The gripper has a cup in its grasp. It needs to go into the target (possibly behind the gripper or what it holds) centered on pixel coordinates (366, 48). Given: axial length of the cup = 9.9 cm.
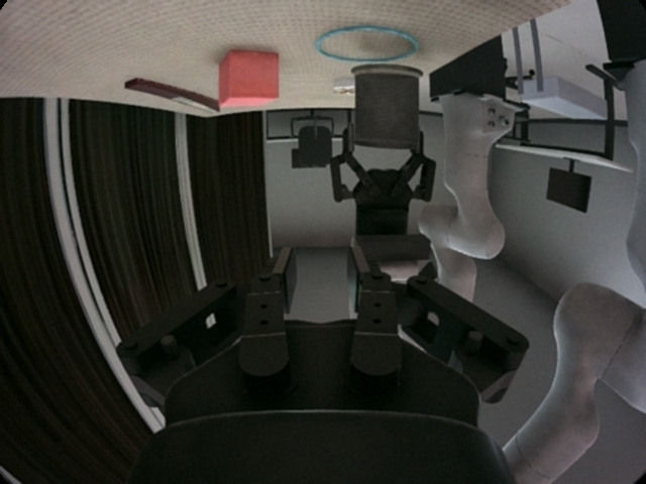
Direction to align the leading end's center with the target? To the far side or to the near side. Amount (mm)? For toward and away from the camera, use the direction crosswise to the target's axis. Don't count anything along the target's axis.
Hard to tell from this view: somewhere between 9.0 mm to the near side and 8.0 mm to the far side. A closer look or another angle would help.

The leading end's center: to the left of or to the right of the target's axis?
Right

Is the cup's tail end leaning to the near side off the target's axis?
No

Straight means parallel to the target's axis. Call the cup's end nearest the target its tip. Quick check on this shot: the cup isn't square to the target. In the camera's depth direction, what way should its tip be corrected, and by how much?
Away from the camera, 7°

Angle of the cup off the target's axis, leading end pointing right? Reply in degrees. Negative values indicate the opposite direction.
1
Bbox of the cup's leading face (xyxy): [351, 63, 422, 75]
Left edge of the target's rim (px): (319, 50)
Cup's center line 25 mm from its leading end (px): (387, 88)
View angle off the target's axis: 69°
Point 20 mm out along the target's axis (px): (367, 62)
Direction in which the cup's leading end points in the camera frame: [-0.01, -0.89, -0.45]
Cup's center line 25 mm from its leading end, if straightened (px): (387, 88)
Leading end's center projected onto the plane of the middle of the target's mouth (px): (386, 47)
